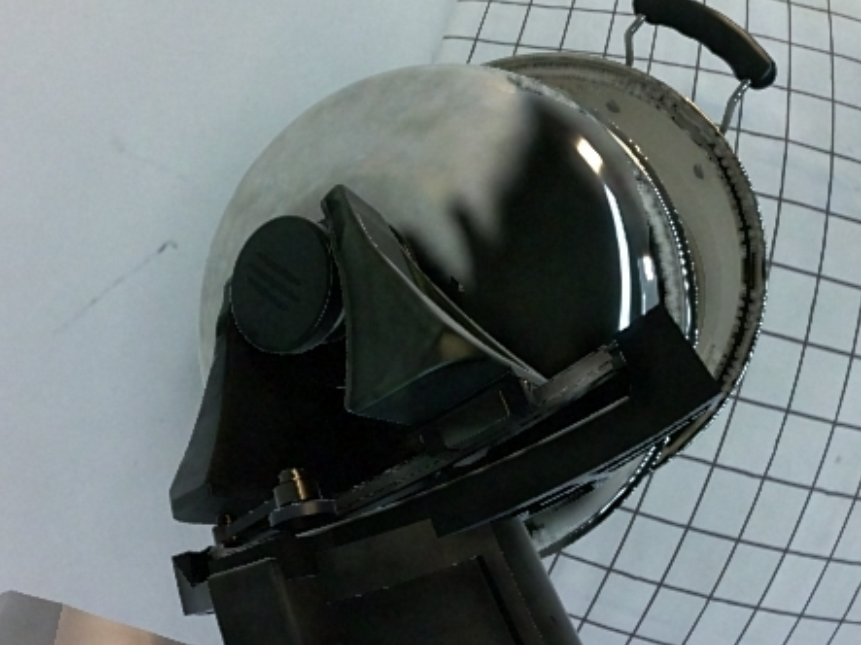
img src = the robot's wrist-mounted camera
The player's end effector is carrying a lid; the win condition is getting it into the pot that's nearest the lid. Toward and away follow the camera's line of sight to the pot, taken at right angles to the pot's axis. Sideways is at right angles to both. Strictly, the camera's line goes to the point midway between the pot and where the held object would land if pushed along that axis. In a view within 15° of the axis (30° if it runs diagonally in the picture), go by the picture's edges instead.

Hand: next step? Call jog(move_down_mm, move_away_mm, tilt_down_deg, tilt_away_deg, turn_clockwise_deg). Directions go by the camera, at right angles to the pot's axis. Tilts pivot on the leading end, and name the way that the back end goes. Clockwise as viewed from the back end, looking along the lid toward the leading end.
jog(-40.8, -19.2, 0, 0, 0)
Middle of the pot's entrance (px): [520, 258]
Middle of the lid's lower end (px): [407, 311]
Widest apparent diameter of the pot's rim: 451 px
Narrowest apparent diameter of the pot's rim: 428 px
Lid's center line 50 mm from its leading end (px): [333, 294]
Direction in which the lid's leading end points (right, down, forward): [0.37, 0.24, 0.90]
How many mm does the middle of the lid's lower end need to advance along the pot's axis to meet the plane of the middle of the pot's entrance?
Unclear from this far: about 35 to 58 mm. A closer look would help.
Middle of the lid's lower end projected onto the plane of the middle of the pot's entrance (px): [448, 321]
